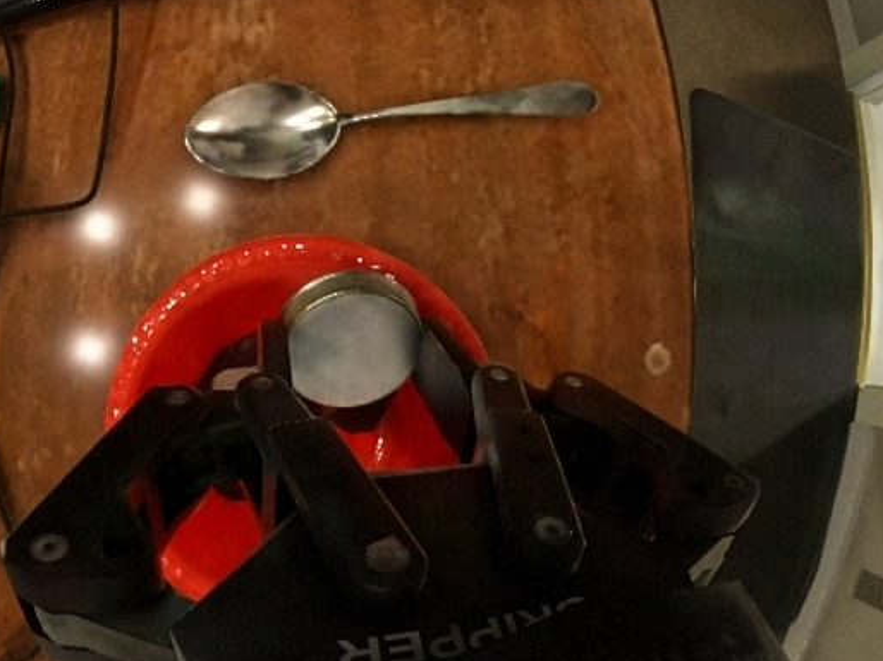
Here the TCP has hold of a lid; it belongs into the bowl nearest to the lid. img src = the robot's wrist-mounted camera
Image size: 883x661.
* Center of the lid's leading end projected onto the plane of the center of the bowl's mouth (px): (345,332)
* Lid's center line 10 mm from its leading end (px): (352,352)
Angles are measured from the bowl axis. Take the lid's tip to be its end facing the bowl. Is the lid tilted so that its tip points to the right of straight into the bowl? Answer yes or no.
no
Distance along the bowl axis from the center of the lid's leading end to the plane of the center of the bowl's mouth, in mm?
Hard to tell from nearly end-on: roughly 2 to 23 mm. A side view would help.
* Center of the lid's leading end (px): (347,333)
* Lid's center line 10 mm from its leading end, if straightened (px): (349,333)
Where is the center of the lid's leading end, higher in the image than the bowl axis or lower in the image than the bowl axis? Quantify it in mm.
Higher, 39.7 mm
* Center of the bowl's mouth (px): (304,448)
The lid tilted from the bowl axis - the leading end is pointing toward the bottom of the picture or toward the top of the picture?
Up
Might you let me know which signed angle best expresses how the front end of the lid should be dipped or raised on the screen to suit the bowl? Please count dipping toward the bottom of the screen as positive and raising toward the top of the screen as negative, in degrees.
+34°
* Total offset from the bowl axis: 42.1 mm
